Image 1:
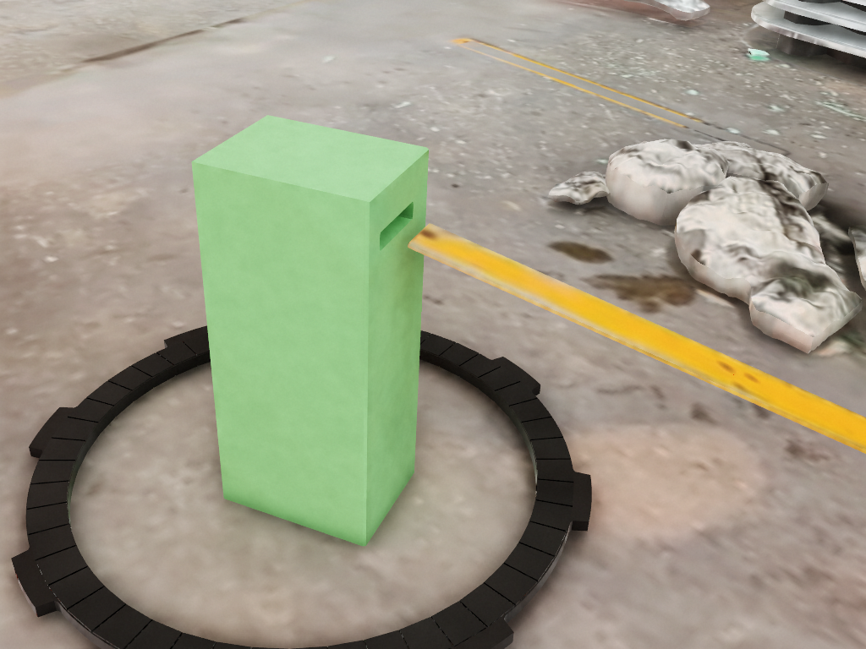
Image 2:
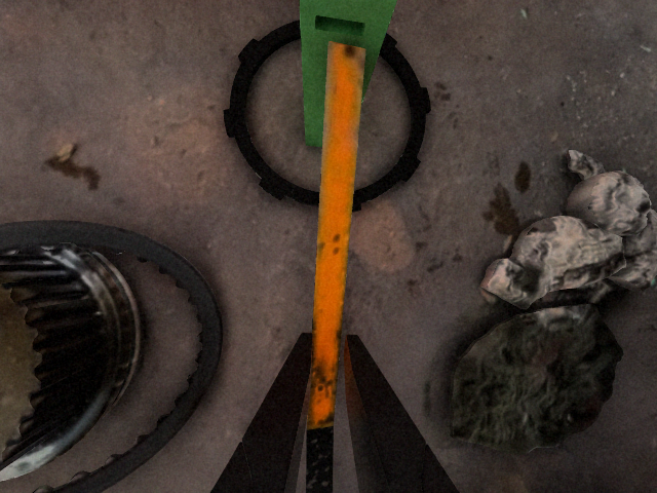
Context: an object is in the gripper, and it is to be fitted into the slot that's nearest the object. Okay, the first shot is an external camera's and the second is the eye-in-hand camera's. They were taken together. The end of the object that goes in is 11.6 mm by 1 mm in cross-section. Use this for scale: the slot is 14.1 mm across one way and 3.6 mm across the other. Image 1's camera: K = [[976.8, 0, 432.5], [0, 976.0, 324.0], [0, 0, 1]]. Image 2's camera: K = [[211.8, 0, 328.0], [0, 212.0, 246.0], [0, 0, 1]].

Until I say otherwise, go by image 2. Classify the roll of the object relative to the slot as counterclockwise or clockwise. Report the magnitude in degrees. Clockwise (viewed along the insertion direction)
7° clockwise

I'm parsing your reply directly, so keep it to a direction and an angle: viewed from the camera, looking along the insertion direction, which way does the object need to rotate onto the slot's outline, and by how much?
counterclockwise 7°

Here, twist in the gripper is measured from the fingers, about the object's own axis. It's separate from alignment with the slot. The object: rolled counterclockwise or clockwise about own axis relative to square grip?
Clockwise

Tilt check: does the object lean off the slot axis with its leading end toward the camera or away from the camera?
Toward

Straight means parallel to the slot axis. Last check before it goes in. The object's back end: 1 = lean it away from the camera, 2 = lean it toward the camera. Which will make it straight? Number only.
2

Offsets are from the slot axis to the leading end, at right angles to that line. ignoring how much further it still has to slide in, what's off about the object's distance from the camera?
it's too far
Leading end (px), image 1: (417, 234)
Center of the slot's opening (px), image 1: (396, 225)
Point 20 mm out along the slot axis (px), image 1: (505, 250)
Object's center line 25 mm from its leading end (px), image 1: (547, 292)
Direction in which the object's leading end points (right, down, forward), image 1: [-0.90, -0.41, 0.15]
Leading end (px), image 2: (347, 45)
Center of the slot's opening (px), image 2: (340, 26)
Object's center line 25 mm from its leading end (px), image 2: (341, 136)
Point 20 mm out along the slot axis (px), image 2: (335, 93)
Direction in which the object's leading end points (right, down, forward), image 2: [0.06, -0.98, -0.18]
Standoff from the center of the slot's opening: 2.9 mm
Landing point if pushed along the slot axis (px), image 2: (348, 36)
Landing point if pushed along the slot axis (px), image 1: (403, 230)
